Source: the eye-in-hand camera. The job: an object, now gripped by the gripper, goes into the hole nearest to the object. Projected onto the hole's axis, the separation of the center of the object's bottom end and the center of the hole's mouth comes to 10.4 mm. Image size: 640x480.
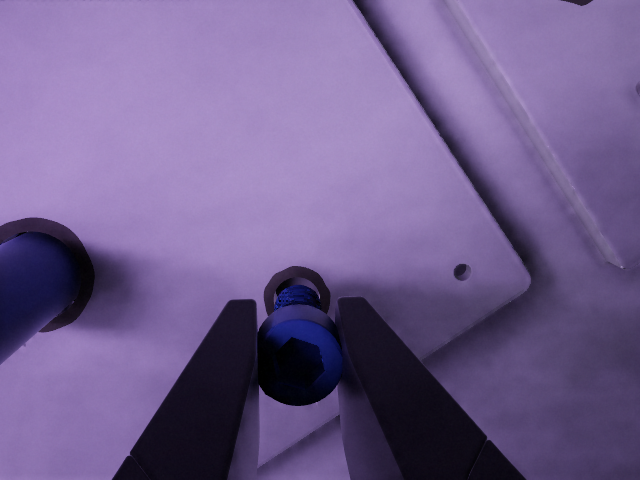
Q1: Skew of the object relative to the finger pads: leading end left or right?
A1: Right

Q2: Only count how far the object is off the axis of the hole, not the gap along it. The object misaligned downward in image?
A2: No
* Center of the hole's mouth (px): [296, 299]
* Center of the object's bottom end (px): [298, 306]
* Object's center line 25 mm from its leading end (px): [298, 352]
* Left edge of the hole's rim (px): [273, 299]
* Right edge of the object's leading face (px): [321, 305]
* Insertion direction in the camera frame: [-0.03, -0.18, 0.98]
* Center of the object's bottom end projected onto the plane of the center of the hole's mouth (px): [297, 291]
